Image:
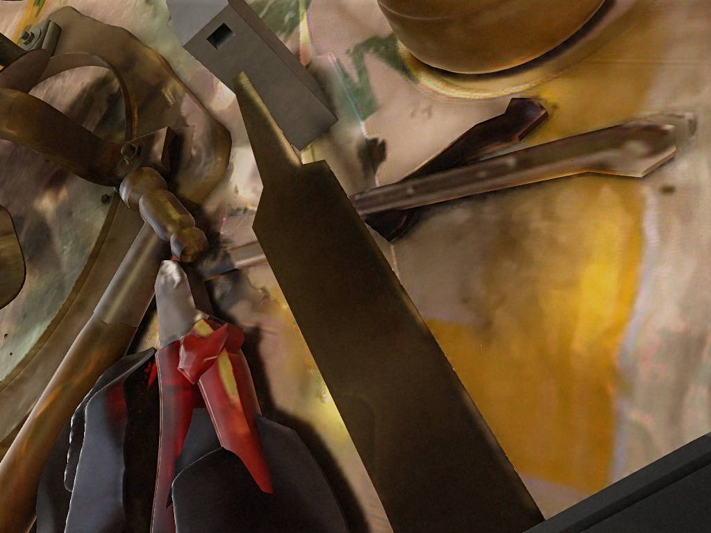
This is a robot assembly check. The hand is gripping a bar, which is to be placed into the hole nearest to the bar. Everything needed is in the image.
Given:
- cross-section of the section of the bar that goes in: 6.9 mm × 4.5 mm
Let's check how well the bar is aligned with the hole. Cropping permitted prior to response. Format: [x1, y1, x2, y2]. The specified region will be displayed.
[150, 0, 320, 170]
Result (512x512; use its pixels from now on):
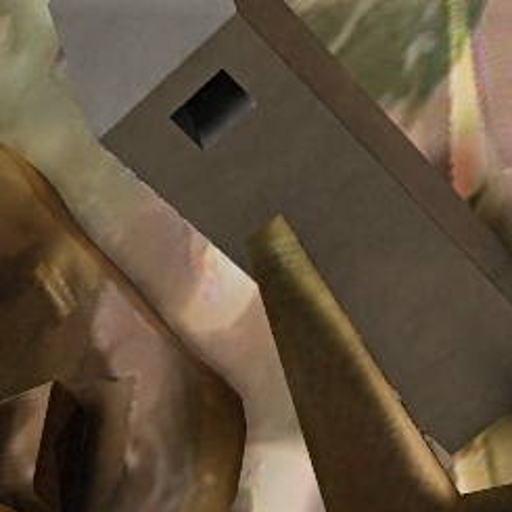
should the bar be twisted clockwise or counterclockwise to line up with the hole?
counterclockwise
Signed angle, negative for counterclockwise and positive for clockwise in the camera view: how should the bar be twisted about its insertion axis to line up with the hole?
-10°
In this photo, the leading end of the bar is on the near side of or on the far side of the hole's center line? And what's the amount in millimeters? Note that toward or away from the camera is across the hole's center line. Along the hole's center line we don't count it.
Far side, 4.7 mm
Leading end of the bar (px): (272,241)
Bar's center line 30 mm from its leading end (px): (352,412)
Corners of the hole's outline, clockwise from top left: (168,117), (222,68), (257,103), (204,151)
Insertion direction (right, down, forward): [-0.36, -0.75, 0.56]
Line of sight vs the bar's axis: 34°
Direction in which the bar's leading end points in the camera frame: [-0.37, -0.73, 0.57]
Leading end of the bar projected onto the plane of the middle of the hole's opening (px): (231,146)
